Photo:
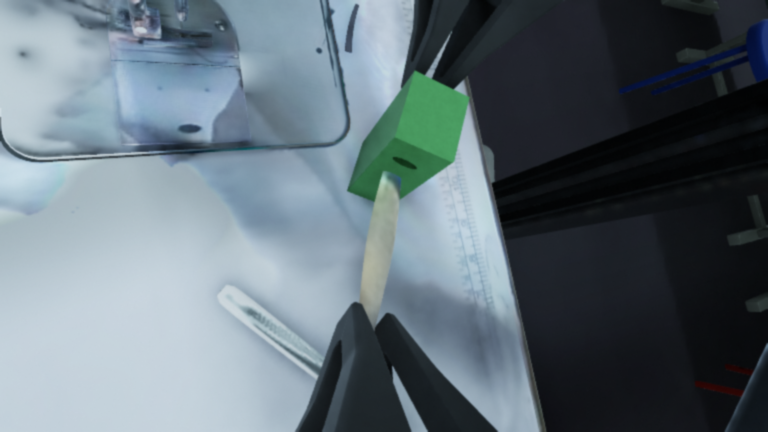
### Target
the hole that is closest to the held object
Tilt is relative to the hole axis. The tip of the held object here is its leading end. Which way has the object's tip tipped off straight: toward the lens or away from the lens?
Away from the lens, by 12°.
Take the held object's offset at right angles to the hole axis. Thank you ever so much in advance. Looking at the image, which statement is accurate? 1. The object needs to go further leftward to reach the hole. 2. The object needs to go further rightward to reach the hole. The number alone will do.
2
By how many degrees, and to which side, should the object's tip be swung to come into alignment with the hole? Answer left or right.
5 degrees, right
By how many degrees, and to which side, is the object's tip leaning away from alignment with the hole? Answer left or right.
5 degrees, left
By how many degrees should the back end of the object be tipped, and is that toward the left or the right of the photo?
5°, toward the left.
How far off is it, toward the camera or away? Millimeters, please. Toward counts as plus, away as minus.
+4 mm
